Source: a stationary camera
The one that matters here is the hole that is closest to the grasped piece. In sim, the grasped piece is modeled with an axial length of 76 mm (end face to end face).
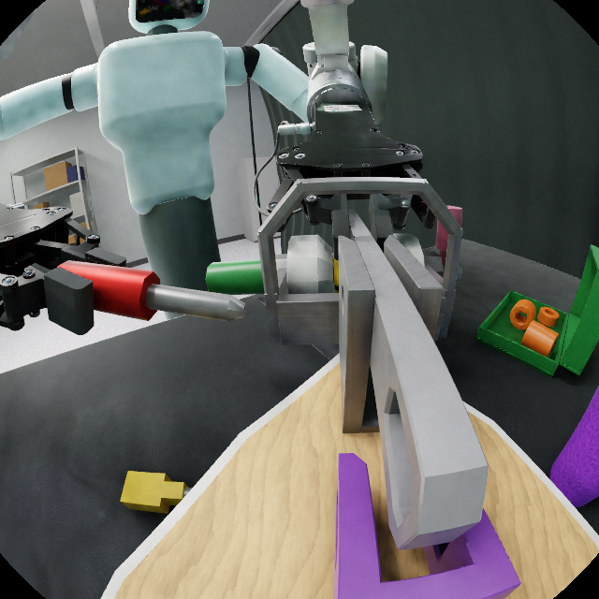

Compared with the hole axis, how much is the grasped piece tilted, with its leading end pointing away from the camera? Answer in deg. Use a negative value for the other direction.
12.2
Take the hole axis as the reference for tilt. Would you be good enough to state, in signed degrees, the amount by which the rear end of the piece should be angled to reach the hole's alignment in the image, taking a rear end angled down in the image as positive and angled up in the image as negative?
+9.0°
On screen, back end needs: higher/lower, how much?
Lower, 9.0°
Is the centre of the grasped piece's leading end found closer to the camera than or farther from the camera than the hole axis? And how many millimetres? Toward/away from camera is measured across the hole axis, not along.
Can't tell exactly from this view: somewhere between 8 mm closer and 21 mm farther. A closer look or another angle would help.
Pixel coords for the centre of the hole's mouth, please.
(343, 302)
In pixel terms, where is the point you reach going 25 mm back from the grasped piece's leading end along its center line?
(172, 299)
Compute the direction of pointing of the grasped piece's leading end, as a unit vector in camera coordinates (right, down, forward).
[0.99, 0.14, 0.09]
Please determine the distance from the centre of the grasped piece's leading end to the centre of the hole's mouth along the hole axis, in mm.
31
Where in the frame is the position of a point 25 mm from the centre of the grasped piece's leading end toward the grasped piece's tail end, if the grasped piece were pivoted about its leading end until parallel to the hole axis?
(178, 311)
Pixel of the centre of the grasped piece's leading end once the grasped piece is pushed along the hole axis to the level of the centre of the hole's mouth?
(343, 308)
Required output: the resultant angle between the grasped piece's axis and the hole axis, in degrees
15.1
